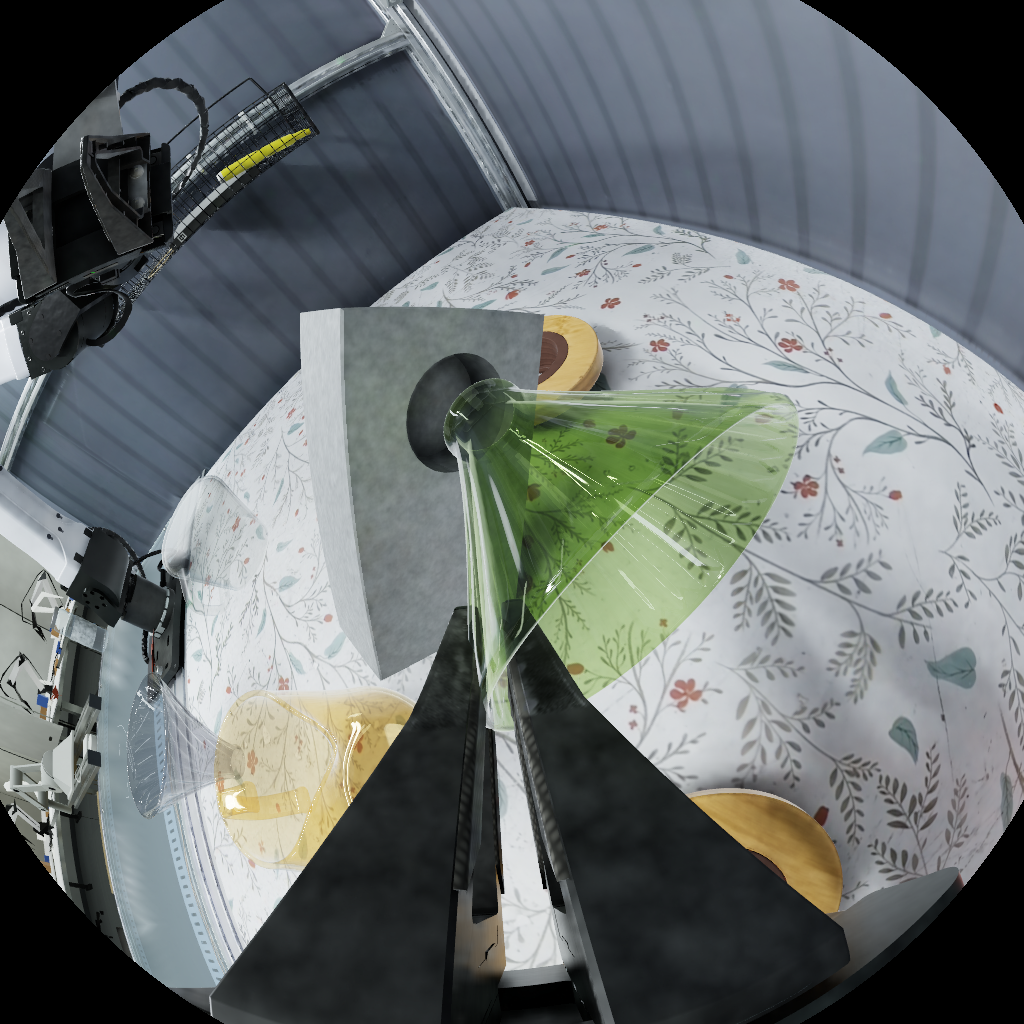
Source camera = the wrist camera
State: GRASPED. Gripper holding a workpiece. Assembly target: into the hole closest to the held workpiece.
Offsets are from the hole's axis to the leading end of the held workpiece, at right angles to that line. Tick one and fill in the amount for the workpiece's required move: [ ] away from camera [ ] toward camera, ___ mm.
Toward camera, 5.7 mm
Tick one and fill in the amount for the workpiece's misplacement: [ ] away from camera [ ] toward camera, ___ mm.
Away from camera, 5.7 mm
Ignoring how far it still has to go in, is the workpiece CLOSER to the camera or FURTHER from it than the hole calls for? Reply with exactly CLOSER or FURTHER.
FURTHER
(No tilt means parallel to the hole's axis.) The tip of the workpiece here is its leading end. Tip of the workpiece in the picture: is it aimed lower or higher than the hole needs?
higher
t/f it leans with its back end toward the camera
true
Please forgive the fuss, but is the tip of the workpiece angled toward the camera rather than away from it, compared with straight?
No
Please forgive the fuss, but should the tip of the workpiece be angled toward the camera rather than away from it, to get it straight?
Yes
